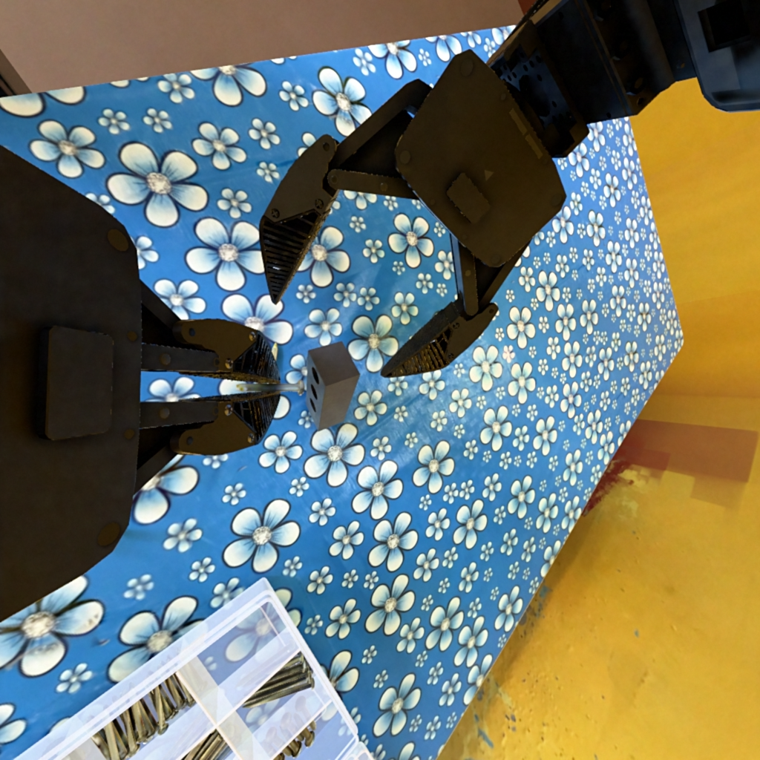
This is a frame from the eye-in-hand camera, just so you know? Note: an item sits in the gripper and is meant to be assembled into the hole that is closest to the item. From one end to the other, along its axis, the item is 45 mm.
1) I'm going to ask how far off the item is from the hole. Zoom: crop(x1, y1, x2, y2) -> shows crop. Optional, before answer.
crop(240, 340, 340, 440)
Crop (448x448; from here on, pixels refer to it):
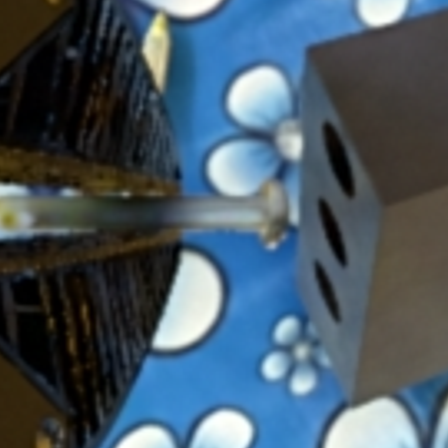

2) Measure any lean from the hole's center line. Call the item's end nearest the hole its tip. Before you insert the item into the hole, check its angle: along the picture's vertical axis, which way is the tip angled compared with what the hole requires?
Down

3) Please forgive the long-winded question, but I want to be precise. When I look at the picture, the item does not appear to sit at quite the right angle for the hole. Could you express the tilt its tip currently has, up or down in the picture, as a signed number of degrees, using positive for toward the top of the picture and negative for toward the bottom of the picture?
-18°

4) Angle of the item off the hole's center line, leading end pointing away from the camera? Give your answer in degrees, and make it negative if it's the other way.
7

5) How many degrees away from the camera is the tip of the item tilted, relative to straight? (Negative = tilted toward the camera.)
7°

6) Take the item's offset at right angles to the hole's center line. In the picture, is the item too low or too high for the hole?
It's too high in the picture.
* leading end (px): (285, 212)
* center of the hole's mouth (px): (332, 232)
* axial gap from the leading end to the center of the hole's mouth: 6.3 mm
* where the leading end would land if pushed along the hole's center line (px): (321, 200)
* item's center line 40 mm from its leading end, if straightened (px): (35, 296)
